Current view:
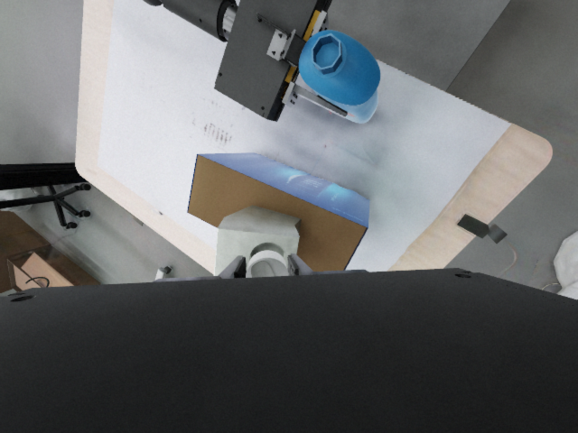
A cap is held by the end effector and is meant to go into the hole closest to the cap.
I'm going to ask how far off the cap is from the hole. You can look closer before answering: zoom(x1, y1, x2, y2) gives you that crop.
zoom(210, 220, 310, 320)
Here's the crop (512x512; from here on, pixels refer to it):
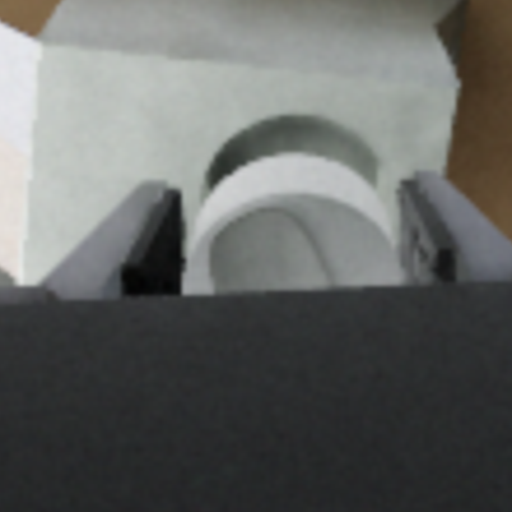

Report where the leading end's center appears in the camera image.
(293, 246)

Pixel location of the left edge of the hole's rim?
(200, 206)

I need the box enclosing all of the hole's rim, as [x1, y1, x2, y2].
[200, 114, 386, 282]

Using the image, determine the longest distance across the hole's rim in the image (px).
188

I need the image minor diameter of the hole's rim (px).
167

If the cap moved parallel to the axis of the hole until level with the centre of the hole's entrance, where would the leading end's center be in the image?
(290, 165)

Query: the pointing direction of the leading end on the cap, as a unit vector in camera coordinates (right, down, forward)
[-0.10, -0.23, 0.97]

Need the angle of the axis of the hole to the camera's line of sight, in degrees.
26.8

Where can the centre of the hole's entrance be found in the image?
(294, 200)

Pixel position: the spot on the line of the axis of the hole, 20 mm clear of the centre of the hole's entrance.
(297, 254)

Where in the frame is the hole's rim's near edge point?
(291, 114)

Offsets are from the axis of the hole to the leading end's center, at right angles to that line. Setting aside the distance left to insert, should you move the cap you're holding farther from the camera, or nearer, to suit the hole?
Farther

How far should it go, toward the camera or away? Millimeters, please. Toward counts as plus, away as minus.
-7.2 mm

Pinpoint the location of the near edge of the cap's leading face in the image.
(289, 154)

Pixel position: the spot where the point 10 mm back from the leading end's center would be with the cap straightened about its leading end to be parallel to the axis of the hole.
(294, 279)

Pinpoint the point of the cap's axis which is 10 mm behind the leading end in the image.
(293, 276)

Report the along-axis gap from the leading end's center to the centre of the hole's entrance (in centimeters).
3.01
